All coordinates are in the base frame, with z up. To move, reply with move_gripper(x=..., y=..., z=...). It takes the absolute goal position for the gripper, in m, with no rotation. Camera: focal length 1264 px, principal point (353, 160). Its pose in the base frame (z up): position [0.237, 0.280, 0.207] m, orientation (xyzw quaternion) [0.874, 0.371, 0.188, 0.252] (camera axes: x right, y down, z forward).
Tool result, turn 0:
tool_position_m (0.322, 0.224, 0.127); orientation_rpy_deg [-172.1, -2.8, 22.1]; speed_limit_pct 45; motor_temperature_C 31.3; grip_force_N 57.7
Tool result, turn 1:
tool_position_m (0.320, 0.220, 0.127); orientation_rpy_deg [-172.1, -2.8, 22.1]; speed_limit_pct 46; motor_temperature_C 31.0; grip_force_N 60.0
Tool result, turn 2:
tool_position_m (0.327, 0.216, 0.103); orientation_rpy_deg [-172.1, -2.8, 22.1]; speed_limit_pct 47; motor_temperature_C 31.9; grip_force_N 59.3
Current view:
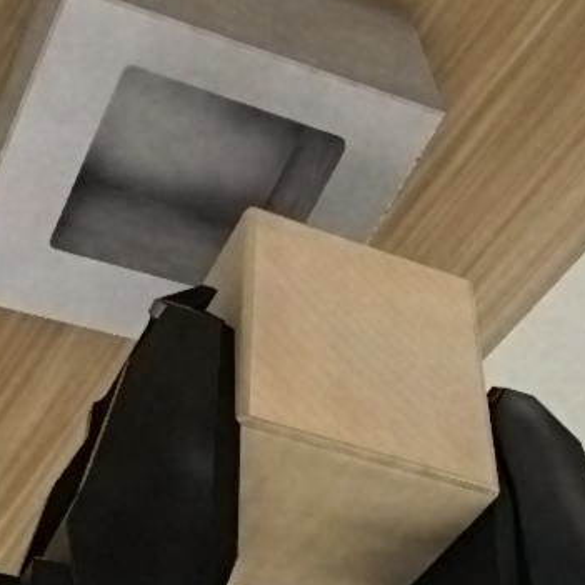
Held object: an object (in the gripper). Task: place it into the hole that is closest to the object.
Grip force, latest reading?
59.3 N
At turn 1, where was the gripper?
(0.320, 0.220, 0.127)
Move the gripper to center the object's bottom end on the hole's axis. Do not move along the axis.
move_gripper(x=0.315, y=0.209, z=0.103)
